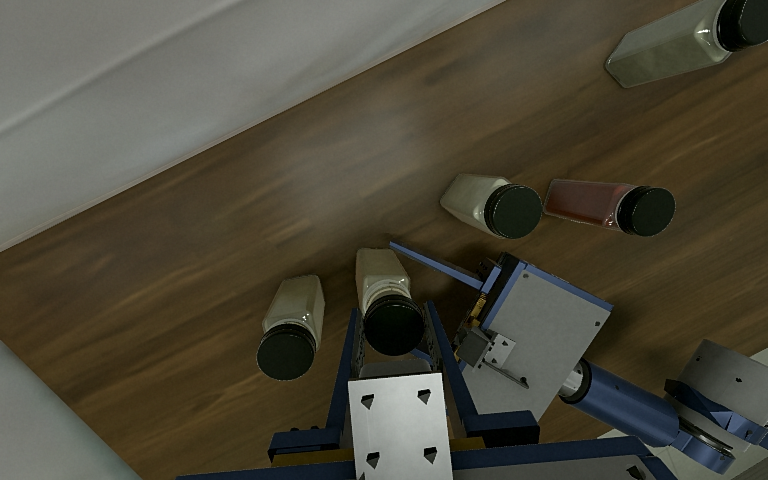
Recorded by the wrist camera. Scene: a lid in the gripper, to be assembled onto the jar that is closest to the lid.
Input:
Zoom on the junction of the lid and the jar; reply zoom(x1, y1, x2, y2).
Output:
zoom(340, 260, 440, 360)
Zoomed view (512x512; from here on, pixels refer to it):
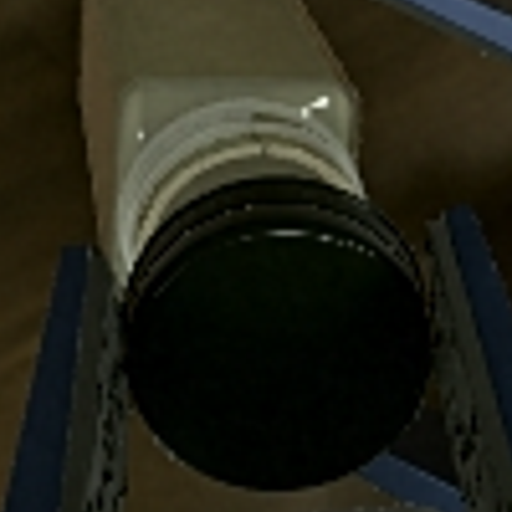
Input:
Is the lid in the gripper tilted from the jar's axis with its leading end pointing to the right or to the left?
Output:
right
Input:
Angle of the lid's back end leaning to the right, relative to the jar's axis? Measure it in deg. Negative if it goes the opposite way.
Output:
-6.9
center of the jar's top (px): [254, 254]
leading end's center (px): [274, 311]
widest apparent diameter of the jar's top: 241 px
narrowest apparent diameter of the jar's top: 212 px
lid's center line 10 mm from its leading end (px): [278, 352]
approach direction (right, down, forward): [-0.15, -0.25, 0.96]
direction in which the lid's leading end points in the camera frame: [-0.02, -0.27, 0.96]
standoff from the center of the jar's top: 17 mm
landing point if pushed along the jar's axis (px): [253, 250]
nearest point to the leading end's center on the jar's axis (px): [275, 316]
